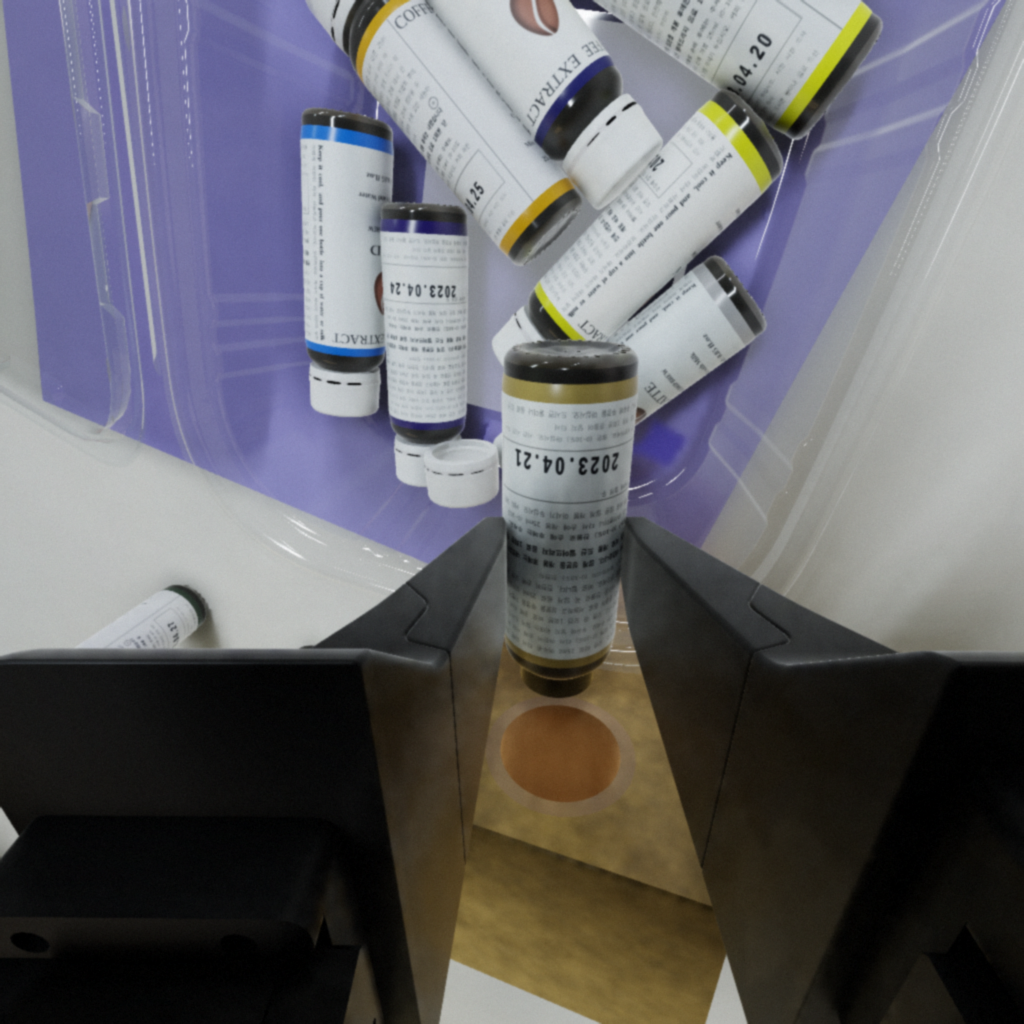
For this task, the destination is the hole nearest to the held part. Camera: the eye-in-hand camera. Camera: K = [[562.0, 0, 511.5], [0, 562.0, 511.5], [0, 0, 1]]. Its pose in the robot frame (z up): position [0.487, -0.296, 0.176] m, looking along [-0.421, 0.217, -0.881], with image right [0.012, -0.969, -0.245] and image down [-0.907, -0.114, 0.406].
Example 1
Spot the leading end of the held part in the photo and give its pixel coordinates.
x=556, y=672
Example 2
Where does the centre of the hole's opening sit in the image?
x=559, y=748
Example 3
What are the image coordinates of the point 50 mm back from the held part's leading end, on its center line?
x=566, y=458
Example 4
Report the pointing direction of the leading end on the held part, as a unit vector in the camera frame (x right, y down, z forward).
[0.00, 0.91, 0.42]
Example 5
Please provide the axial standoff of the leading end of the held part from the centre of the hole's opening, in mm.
16.2 mm
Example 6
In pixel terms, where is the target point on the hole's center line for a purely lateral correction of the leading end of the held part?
x=563, y=693
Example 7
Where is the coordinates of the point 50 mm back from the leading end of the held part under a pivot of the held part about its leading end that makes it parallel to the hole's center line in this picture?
x=568, y=458
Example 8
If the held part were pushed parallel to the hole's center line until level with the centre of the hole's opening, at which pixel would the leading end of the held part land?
x=553, y=726
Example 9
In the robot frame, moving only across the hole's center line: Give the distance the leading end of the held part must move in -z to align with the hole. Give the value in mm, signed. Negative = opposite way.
-5.9
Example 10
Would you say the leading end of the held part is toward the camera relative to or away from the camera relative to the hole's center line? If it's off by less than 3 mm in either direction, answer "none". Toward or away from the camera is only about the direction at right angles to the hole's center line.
away
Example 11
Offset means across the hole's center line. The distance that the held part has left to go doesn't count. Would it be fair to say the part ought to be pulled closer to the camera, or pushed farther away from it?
pulled
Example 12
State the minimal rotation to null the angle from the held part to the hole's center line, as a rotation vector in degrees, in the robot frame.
[0, 0, -1]
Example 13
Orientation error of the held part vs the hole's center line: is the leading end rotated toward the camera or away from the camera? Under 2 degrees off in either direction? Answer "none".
none
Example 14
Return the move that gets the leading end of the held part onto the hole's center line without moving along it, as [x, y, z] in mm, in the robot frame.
[0.0, -2.6, 5.9]
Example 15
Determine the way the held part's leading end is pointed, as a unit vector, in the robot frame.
[-1.00, -0.01, 0.00]
